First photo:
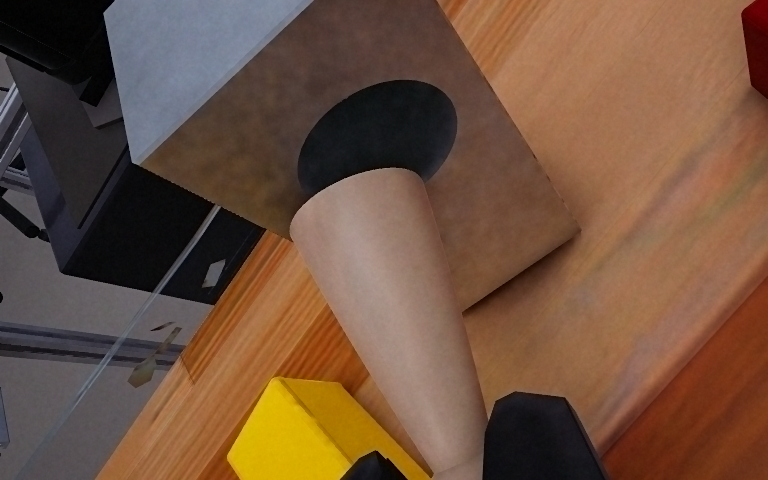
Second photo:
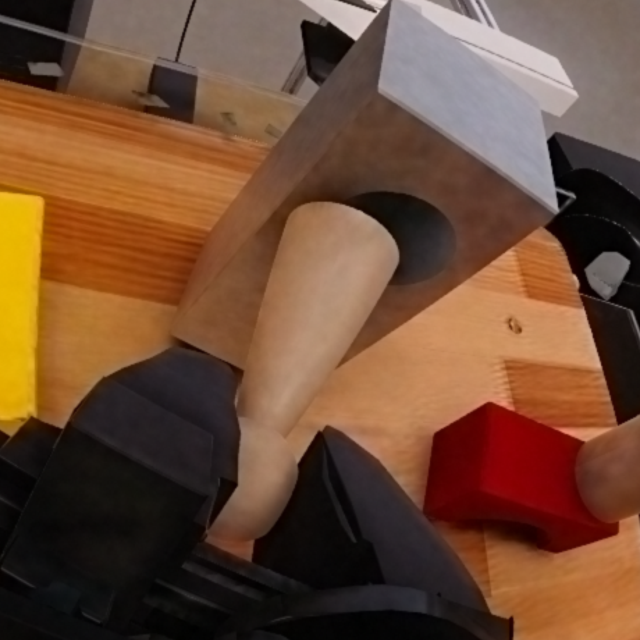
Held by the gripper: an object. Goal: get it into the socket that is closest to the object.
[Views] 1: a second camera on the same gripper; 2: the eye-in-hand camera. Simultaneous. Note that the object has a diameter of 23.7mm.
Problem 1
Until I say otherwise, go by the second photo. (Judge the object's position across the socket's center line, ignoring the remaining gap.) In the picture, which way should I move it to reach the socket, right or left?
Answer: right
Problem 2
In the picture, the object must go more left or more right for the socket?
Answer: More right
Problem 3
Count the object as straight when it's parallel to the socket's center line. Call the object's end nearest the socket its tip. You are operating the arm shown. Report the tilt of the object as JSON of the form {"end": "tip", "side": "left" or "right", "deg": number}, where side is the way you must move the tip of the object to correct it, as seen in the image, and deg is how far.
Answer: {"end": "tip", "side": "left", "deg": 10}
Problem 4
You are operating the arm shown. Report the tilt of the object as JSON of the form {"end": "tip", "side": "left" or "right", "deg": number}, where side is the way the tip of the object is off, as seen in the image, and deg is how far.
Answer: {"end": "tip", "side": "right", "deg": 10}
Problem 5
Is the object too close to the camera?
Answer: Yes.
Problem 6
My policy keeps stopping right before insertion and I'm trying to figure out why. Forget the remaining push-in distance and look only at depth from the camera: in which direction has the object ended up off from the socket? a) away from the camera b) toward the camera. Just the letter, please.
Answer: b
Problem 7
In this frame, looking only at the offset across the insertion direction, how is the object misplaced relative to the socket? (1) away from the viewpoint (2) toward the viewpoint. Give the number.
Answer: 2
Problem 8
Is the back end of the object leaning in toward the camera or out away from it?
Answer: away
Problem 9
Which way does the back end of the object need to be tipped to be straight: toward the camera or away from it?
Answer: The back end needs to be tipped toward the camera.
